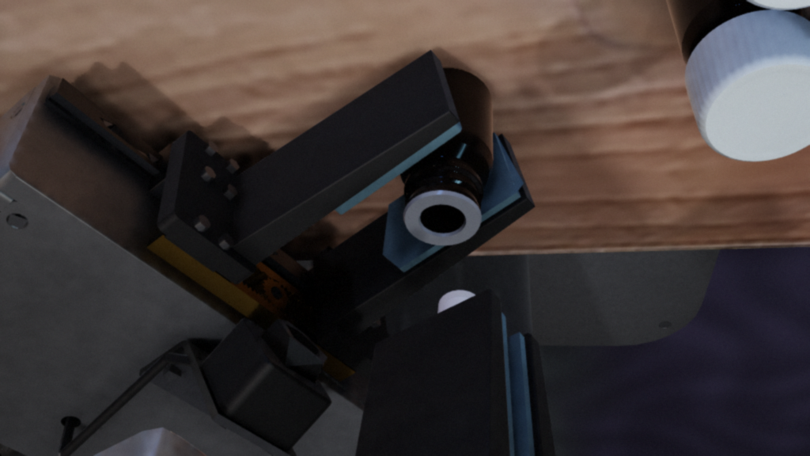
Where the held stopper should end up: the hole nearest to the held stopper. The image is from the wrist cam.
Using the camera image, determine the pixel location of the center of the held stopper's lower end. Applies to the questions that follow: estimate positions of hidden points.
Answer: [460, 305]

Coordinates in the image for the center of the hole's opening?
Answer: [442, 220]

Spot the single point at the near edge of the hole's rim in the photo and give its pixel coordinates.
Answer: [442, 205]

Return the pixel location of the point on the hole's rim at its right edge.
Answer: [464, 221]

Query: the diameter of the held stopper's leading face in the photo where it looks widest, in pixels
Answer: 44 px

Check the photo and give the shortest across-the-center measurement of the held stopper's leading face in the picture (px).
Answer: 32 px

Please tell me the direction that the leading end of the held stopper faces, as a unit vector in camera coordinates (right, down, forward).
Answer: [0.05, -0.62, 0.78]

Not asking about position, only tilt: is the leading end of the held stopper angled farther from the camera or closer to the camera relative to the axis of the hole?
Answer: Farther

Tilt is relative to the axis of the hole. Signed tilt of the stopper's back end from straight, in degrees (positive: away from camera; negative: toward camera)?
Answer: -9°

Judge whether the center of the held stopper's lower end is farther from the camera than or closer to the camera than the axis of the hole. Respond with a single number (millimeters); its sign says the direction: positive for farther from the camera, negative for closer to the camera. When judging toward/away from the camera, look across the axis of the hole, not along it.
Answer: +5.5

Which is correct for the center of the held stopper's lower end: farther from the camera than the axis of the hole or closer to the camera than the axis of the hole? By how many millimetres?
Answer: Farther, 5.5 mm
